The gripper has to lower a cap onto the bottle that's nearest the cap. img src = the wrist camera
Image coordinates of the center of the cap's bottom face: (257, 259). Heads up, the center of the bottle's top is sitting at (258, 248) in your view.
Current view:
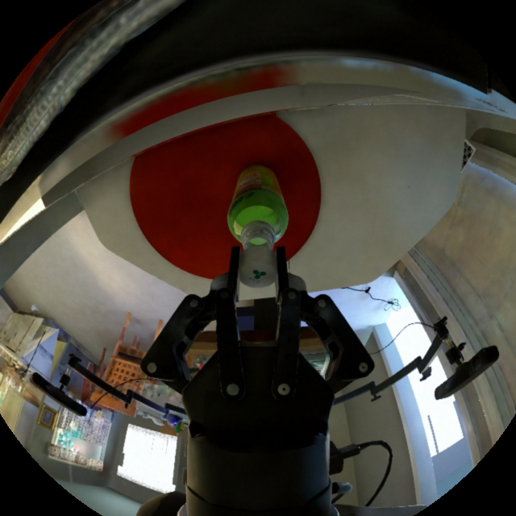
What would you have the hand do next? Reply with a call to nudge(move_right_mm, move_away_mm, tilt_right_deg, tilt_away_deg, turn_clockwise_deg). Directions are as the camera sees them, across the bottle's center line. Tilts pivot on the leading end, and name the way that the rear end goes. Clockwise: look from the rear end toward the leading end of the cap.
nudge(0.4, 0.3, 0, -6, 0)
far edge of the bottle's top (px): (258, 260)
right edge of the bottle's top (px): (273, 248)
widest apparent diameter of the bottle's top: 29 px
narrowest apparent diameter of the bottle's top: 24 px
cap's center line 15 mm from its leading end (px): (257, 273)
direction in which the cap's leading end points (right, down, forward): [-0.01, -0.67, 0.74]
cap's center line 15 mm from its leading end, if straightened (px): (257, 272)
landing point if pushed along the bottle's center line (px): (257, 248)
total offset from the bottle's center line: 1 mm
